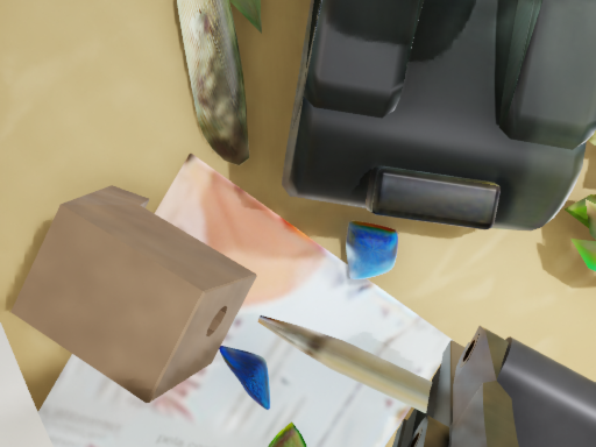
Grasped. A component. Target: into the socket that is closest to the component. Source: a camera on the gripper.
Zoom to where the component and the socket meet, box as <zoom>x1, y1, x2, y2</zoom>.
<zoom>200, 247, 400, 447</zoom>
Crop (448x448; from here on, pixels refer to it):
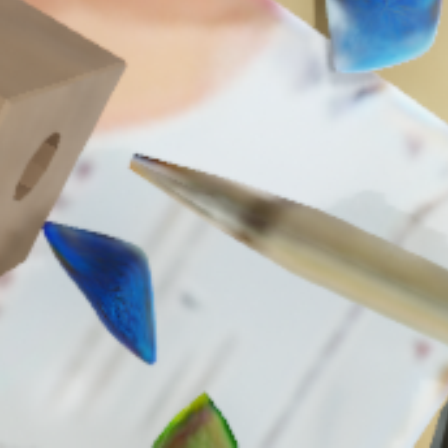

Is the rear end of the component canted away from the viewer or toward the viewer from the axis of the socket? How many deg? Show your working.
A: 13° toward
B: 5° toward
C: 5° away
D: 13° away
If it were straight, the component would be seen about 79° from end-on
It's seen about 92° from end-on
Its rear end leans 92 - 79 = 13° away from the viewer, so its leading end points toward the viewer
Final answer: D

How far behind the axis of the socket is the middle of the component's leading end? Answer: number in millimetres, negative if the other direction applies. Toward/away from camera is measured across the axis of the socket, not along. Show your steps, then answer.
Leading end at (131, 160), socket at (37, 166)
Gap along the axis ≈ 7.6 mm
Pushed straight in, it lands at (77, 127)
Its miss has a component of 13.7 px away from the viewer
Scale that way ≈ 1.99 px/mm
Offset = 13.7 / 1.99 = 6.9 mm
Final answer: 6.9

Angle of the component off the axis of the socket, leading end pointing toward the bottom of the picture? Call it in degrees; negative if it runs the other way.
6

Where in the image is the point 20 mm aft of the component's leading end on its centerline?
(283, 231)

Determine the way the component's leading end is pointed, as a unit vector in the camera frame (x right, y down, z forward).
[-0.90, -0.43, -0.02]

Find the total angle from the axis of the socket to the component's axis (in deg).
14
